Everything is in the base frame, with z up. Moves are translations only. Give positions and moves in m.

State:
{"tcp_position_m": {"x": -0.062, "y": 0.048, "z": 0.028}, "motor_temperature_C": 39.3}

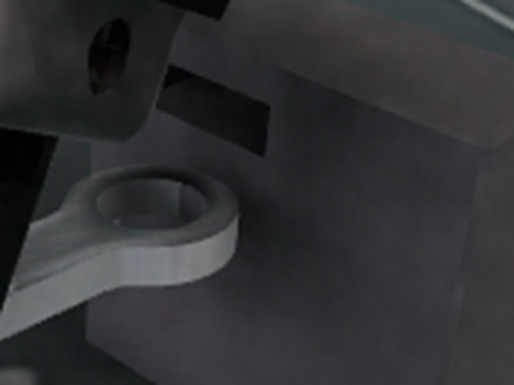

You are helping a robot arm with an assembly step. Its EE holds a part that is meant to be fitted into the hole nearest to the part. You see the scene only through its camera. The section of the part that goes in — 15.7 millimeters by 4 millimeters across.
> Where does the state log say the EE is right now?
{"x": -0.062, "y": 0.048, "z": 0.028}

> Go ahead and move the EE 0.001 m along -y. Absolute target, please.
{"x": -0.062, "y": 0.047, "z": 0.028}
